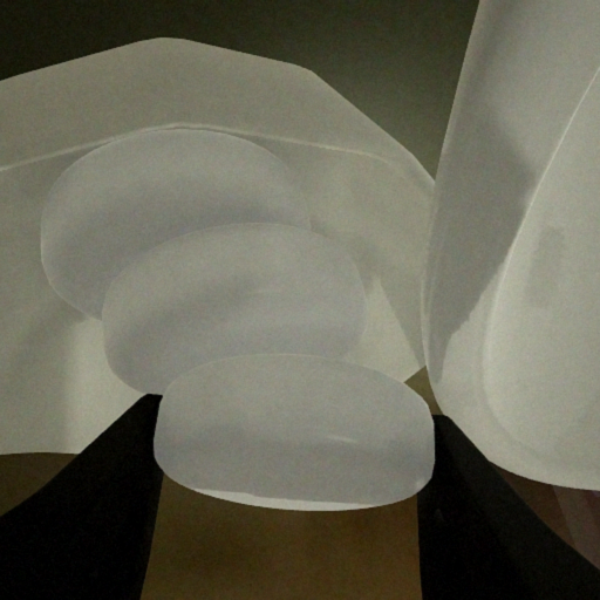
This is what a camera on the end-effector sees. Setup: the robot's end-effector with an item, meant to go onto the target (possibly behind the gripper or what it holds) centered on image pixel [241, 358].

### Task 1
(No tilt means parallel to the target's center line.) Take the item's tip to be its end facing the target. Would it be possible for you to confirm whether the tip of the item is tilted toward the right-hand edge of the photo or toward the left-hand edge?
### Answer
It is tilted toward the right-hand edge.

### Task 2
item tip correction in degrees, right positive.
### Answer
-14

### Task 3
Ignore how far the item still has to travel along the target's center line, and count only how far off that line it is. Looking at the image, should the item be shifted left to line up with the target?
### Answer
Yes

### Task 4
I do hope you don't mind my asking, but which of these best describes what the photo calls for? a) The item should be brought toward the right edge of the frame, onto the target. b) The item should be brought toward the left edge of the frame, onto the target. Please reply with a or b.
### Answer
b

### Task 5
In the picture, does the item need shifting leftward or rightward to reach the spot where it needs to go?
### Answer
It needs shifting leftward.

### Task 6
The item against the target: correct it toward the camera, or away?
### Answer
toward the camera

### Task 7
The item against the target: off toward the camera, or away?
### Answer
away

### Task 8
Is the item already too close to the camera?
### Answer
No
